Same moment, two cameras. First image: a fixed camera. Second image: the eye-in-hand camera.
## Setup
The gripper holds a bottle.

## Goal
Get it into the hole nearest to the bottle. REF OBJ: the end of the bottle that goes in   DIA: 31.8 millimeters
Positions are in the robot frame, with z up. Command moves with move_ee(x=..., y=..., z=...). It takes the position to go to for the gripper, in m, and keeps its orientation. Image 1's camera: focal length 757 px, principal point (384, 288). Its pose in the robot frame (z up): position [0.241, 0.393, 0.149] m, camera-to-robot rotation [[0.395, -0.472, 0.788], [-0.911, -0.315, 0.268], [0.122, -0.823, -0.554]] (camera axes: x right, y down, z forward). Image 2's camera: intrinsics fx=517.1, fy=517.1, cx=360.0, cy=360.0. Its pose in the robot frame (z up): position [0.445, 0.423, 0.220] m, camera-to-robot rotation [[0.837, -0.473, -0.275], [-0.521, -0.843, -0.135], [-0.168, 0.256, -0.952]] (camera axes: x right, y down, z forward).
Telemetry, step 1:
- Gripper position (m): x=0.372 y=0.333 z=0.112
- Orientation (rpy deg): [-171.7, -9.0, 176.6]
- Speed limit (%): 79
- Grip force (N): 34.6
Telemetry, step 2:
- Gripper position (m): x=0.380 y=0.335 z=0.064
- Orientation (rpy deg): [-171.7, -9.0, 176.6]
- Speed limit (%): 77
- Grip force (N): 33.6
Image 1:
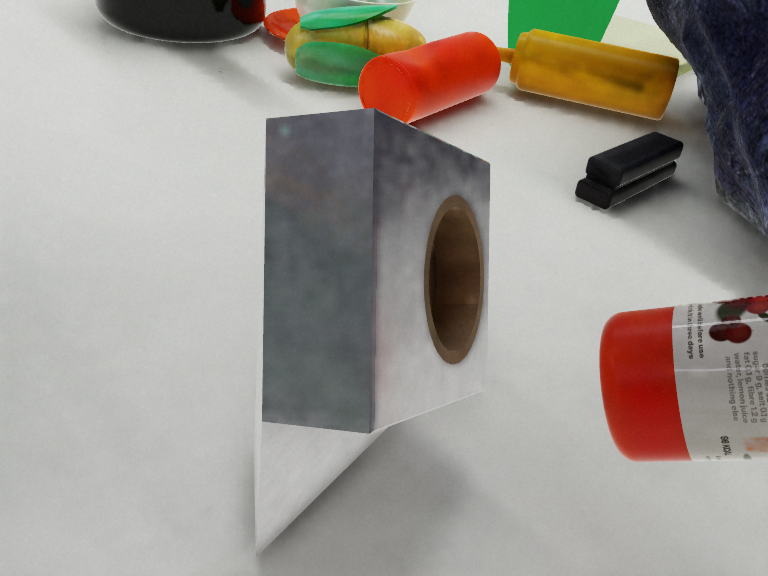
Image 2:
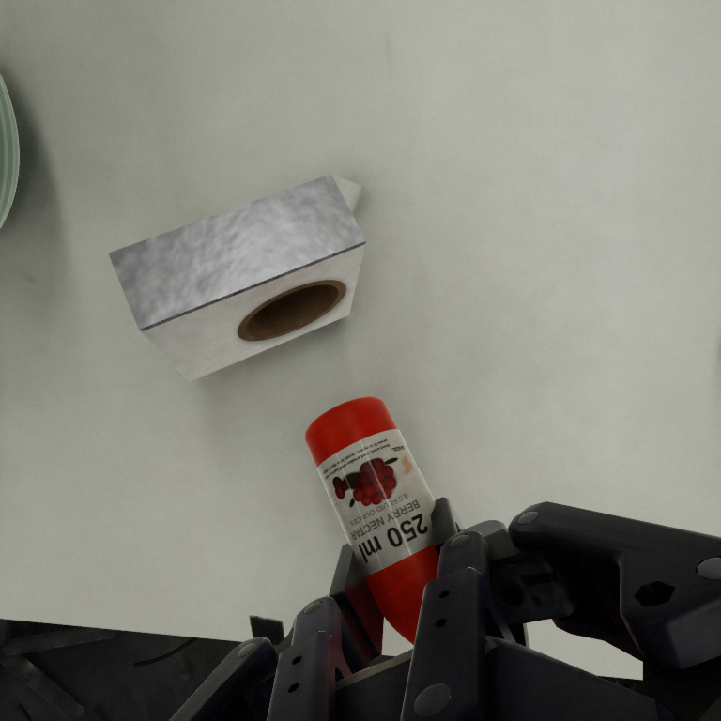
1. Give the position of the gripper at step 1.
x=0.372 y=0.333 z=0.112
